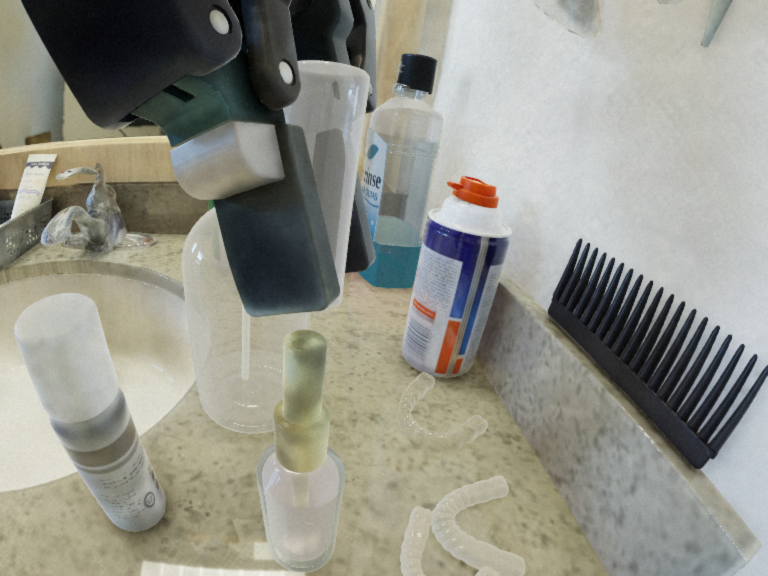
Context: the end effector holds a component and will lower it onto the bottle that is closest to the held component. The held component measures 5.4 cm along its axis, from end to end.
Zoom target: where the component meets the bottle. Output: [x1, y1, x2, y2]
[120, 30, 470, 380]
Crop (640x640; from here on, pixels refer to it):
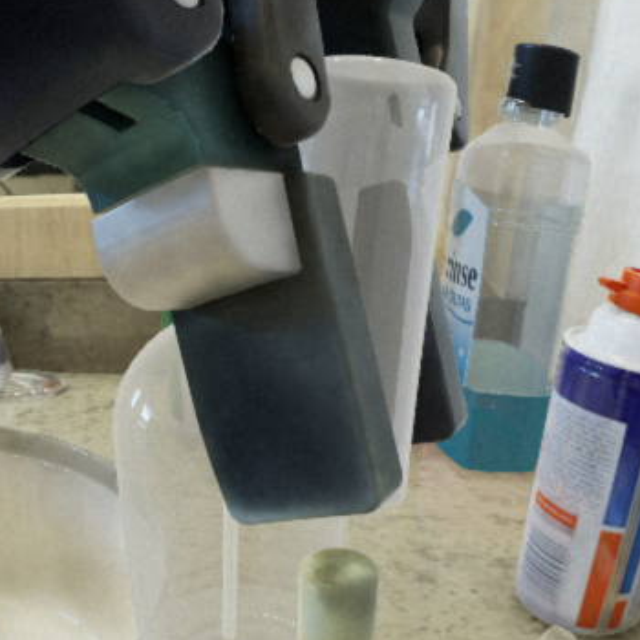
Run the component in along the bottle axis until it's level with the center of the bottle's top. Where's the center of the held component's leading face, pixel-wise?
(326, 565)
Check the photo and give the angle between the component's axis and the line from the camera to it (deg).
66°
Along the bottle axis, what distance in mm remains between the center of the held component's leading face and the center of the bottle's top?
13.3 mm
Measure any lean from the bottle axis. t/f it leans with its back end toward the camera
false
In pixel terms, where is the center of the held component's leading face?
(330, 484)
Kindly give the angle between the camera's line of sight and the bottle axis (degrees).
55°
